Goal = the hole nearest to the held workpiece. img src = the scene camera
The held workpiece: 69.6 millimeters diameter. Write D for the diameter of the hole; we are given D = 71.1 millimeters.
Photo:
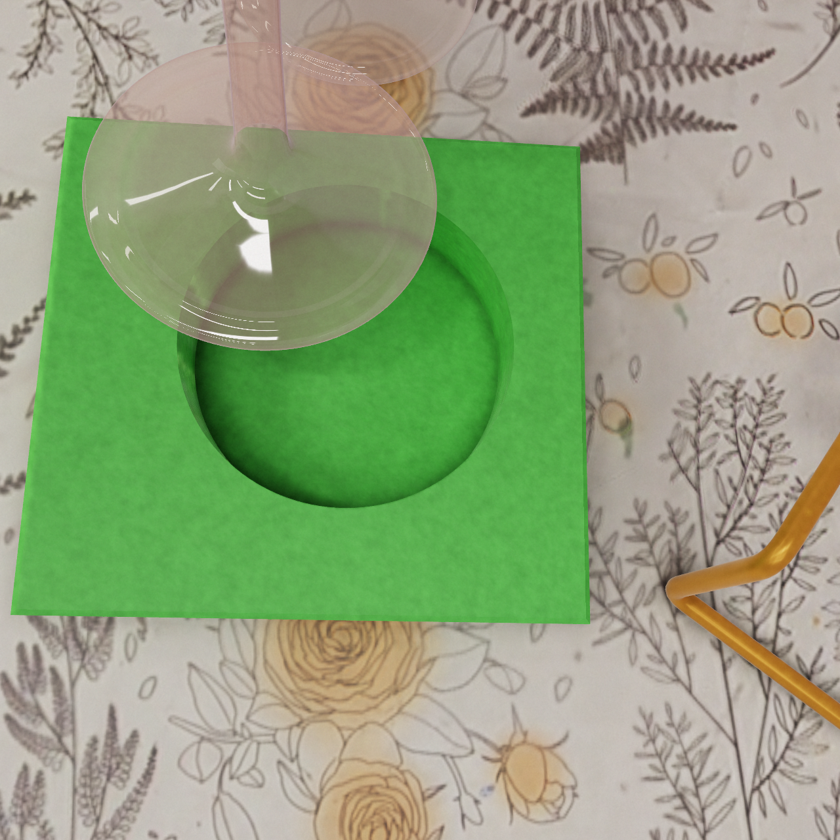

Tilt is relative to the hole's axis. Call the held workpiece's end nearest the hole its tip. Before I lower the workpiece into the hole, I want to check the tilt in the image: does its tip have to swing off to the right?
Yes

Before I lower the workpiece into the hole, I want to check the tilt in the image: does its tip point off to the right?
No

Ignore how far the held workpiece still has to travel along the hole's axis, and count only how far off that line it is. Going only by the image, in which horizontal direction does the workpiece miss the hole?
Leftward

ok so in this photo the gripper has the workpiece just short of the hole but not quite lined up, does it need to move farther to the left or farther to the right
farther to the right

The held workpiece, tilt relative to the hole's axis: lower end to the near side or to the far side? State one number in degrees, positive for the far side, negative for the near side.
-5

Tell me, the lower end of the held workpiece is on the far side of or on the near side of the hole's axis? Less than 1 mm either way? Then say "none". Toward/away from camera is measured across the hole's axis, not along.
far side
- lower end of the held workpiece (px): (265, 192)
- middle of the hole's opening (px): (348, 339)
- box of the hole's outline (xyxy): [177, 184, 513, 508]
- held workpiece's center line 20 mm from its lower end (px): (260, 130)
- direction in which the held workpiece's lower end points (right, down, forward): [-0.14, 0.29, 0.95]
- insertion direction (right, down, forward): [-0.08, 0.20, 0.98]
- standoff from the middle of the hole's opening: 12.3 mm
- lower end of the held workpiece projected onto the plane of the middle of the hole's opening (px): (271, 218)
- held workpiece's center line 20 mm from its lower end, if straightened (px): (253, 140)
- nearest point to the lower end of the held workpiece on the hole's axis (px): (347, 321)
